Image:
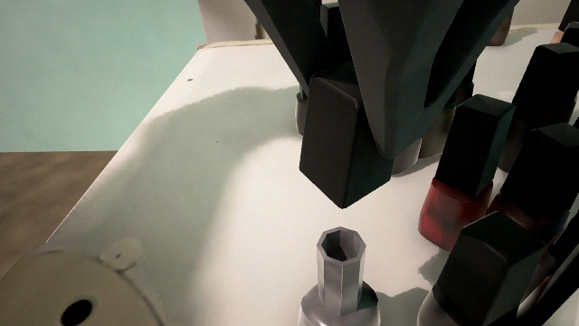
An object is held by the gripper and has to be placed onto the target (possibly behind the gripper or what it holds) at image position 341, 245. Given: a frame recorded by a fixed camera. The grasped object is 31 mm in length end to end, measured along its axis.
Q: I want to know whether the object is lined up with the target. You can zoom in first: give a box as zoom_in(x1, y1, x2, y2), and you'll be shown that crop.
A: zoom_in(190, 40, 470, 320)
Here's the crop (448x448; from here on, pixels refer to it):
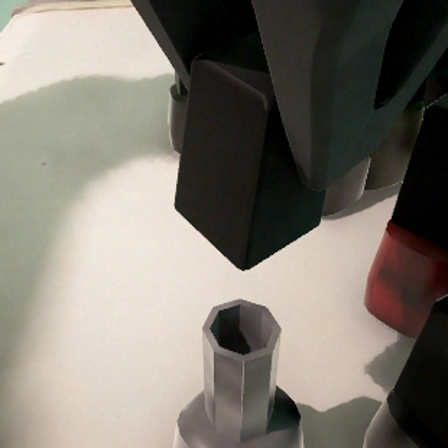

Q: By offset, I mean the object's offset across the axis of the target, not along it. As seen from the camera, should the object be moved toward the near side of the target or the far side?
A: near

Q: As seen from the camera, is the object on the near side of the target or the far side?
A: far

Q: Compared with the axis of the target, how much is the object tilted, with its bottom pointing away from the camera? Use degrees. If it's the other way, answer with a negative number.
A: 6

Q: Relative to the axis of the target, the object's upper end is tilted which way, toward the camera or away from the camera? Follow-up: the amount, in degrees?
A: toward, 6°

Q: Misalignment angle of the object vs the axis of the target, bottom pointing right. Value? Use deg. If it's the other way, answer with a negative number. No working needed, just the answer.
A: -5

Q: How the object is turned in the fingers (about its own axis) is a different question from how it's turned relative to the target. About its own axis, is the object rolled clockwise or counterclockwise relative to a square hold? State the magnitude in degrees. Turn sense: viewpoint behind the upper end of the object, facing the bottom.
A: clockwise, 3°
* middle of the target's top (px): (241, 328)
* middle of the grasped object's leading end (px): (246, 213)
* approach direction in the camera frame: [0.07, 0.79, 0.60]
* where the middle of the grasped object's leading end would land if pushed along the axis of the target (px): (243, 295)
